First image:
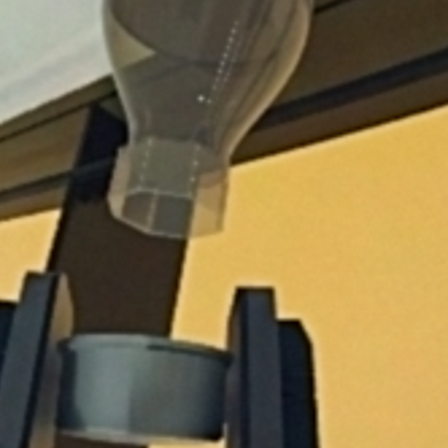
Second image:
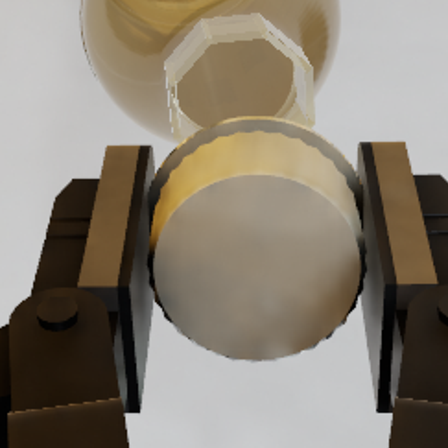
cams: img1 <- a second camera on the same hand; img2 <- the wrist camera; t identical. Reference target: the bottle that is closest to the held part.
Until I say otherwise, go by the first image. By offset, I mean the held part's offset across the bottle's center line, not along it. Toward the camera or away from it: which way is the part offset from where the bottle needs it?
Toward
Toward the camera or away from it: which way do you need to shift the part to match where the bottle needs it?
Away
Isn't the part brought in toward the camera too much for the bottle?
Yes
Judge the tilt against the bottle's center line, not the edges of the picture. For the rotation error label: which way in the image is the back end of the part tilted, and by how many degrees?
Right, 7°
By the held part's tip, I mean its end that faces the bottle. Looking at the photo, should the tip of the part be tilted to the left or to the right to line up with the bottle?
To the right.
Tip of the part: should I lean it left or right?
Right.
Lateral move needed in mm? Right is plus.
-1.3 mm
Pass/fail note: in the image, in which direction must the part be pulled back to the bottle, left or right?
Left
